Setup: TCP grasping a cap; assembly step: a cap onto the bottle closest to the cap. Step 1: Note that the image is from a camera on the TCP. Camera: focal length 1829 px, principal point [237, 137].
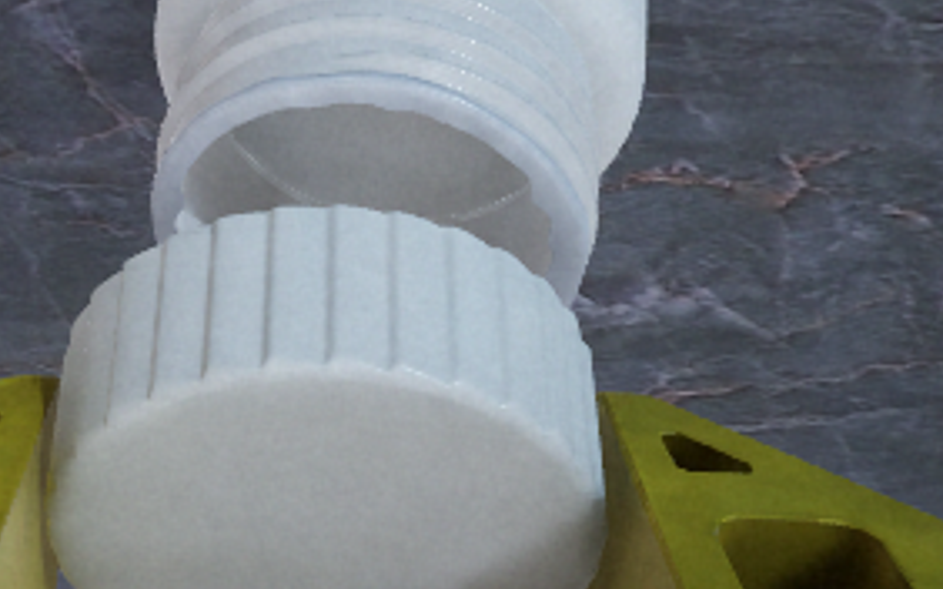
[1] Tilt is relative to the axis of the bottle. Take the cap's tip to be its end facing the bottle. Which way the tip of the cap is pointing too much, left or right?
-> It points too much to the left.

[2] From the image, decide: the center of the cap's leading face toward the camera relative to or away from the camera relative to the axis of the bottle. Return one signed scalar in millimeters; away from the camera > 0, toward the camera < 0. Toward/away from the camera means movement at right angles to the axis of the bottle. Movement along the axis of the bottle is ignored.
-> +5.7

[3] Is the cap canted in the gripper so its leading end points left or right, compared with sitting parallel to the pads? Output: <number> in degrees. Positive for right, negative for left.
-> +0.1

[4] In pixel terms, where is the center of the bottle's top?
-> [363, 244]

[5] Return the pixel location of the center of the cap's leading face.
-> [326, 389]

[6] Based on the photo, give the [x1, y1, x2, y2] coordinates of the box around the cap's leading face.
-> [65, 204, 591, 540]

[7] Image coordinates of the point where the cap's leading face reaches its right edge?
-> [588, 411]

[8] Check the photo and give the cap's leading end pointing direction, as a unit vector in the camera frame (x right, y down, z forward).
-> [0.05, -0.69, 0.73]

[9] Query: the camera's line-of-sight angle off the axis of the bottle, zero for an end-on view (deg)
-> 48.0

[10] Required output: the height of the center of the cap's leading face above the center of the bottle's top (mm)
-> 10.8

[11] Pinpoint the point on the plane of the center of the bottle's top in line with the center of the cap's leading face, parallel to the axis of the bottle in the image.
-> [344, 287]
